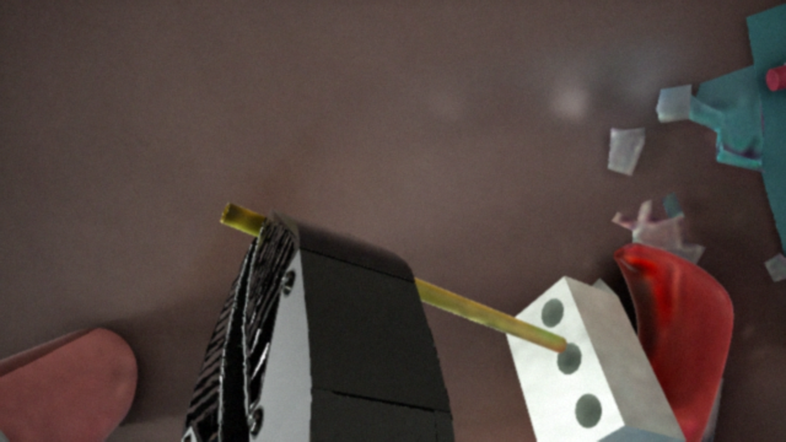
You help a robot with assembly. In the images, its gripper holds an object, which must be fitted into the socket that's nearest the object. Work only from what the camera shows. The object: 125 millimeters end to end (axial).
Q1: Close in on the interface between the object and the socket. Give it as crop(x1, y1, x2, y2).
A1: crop(490, 250, 640, 400)
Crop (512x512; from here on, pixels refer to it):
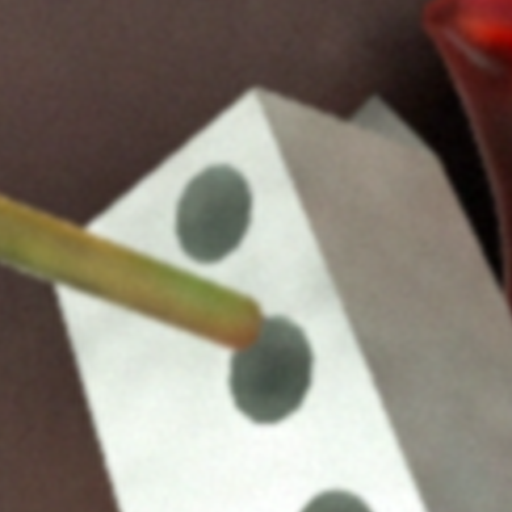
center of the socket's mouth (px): [270, 369]
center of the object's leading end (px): [241, 323]
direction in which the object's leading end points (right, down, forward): [0.84, 0.37, 0.40]
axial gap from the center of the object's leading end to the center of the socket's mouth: 0.9 cm
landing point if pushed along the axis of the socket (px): [298, 341]
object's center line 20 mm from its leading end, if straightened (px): [99, 278]
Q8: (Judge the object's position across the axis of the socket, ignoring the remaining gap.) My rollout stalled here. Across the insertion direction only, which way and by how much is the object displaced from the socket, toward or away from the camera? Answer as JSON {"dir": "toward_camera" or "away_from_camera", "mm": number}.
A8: {"dir": "toward_camera", "mm": 3}
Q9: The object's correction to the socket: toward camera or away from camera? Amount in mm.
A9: Away from camera, 3 mm.
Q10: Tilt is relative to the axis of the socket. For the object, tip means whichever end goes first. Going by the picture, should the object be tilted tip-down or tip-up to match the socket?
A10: tip-up
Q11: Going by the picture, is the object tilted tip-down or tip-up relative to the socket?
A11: tip-down
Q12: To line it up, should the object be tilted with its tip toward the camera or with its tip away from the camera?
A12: Tilt it 2° with its tip away from the camera.
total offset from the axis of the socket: 0.5 cm
